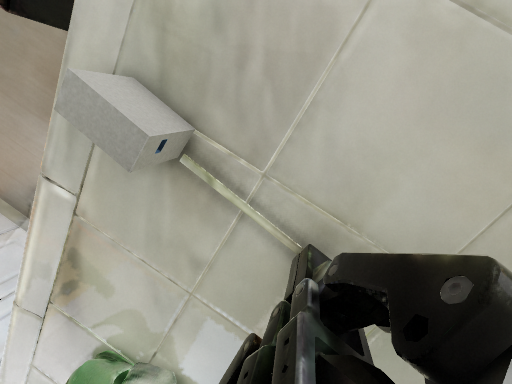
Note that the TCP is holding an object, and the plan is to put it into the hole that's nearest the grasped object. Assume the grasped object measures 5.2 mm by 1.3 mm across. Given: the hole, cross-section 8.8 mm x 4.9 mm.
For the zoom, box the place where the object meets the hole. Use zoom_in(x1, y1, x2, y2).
zoom_in(150, 110, 250, 210)
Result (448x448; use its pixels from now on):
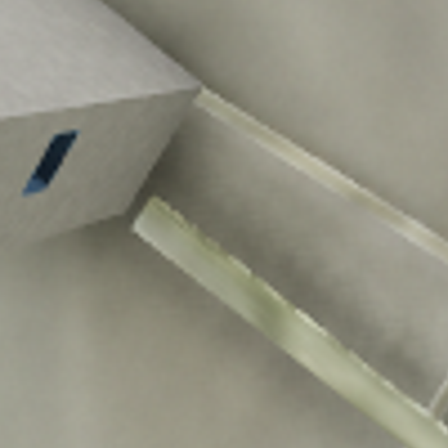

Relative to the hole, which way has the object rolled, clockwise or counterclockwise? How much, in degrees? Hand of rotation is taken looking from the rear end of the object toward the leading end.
Unclear from this view: somewhere between 11.0° clockwise and 39.0° counterclockwise. A closer look or another angle would help.

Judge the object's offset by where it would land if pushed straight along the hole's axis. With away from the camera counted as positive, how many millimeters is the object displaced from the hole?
8.6 mm

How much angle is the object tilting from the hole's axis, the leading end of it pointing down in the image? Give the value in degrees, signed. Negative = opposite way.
1.4

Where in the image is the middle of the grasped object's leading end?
(143, 212)

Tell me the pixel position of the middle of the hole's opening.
(50, 163)

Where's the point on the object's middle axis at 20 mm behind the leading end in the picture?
(270, 313)

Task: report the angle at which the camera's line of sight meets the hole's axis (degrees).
68.0

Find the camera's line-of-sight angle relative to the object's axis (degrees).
74.5

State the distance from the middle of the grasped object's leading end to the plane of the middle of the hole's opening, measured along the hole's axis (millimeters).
9.2

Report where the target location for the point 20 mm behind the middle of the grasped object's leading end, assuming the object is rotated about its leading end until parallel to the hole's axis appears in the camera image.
(267, 316)

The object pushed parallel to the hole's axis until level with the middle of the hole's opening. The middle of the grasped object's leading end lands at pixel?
(86, 164)
